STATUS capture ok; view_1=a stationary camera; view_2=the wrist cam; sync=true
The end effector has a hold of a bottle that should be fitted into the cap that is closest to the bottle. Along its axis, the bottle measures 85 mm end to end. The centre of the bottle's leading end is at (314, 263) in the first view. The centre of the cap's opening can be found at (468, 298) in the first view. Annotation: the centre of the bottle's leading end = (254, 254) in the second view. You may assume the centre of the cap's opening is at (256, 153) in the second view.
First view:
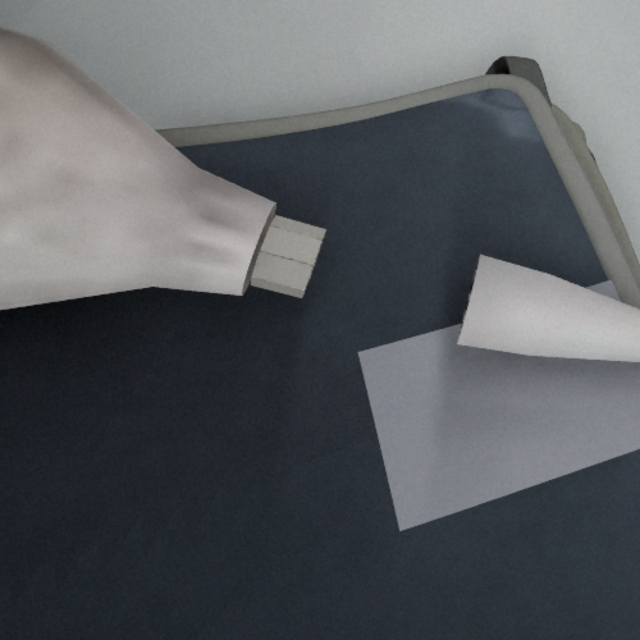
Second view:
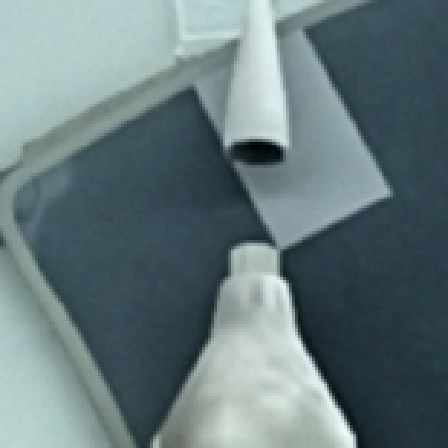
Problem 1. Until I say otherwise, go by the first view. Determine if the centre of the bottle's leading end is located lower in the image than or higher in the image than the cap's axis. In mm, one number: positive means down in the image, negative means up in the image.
-0.2
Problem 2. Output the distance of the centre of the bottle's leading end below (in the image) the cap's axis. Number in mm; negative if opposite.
-0.2
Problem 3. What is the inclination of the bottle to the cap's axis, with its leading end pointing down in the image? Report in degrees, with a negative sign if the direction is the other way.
2.7
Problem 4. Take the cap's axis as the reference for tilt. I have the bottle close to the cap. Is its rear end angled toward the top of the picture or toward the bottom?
Top
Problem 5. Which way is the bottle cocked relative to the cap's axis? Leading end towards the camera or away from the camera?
away
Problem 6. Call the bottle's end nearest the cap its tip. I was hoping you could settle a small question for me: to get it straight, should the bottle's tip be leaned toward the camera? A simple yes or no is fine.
Yes
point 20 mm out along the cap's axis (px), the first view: (351, 272)
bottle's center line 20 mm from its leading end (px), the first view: (186, 229)
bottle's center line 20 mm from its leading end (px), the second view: (254, 332)
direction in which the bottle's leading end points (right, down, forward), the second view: [0.03, -0.90, 0.43]
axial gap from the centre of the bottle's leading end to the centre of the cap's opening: 26.1 mm
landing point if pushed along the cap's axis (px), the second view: (255, 153)
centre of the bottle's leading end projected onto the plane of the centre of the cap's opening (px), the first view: (468, 297)
